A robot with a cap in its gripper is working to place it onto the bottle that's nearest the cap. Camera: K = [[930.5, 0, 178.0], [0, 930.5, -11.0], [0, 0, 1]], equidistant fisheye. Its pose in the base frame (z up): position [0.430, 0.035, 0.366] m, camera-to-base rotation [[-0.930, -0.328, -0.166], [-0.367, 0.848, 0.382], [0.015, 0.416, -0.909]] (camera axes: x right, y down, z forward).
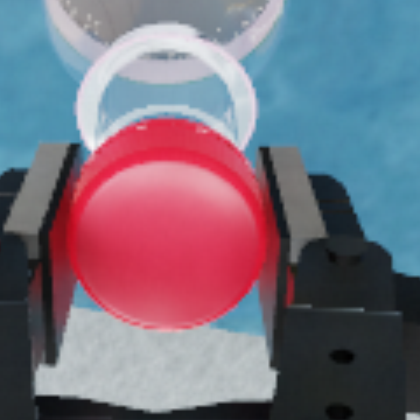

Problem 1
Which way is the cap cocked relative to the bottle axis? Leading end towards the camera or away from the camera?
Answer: Away
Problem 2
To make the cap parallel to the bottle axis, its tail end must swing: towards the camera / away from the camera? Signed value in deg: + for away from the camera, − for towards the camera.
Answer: 18
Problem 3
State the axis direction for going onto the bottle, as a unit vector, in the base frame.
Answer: [0.00, 0.00, -1.00]
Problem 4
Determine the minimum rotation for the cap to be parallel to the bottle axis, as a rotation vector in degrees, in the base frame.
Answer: [-16, -7, 0]
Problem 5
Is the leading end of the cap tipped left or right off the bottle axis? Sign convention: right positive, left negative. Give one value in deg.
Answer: 0
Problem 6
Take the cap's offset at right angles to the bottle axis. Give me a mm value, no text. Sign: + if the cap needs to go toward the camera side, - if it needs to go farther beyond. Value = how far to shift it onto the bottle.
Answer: 3.1
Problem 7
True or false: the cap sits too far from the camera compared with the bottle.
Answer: True
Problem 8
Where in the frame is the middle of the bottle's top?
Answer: (167, 166)
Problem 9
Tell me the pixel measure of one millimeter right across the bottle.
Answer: 6.0
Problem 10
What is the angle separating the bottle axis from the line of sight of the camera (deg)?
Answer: 35
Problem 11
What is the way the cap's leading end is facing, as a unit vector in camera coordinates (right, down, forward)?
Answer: [-0.01, -0.12, 0.99]
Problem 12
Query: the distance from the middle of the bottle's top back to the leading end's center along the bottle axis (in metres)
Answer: 0.0073
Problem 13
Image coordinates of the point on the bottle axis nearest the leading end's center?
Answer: (167, 192)
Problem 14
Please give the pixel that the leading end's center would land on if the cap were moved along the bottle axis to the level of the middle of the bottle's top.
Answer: (167, 181)
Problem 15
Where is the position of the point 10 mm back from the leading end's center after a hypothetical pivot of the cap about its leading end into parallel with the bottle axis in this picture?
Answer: (167, 247)
